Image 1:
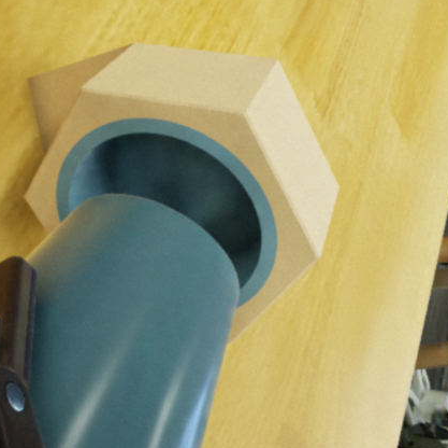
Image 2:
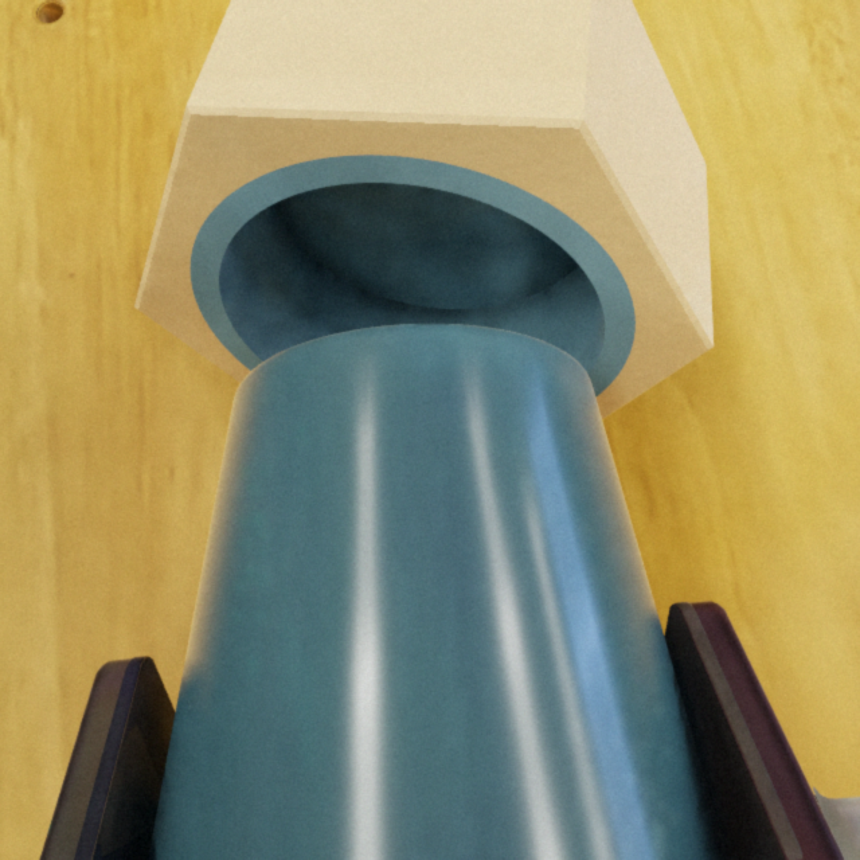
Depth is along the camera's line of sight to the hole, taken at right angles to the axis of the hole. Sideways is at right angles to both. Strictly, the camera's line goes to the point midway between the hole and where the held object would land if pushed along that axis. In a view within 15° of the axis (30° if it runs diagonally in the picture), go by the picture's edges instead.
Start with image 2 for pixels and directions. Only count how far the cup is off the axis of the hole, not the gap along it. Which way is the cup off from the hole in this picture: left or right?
right
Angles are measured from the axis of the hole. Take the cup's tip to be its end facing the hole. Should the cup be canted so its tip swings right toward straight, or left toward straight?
Right
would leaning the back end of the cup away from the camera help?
no
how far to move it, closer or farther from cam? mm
farther, 2.5 mm
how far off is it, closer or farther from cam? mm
closer, 2.5 mm
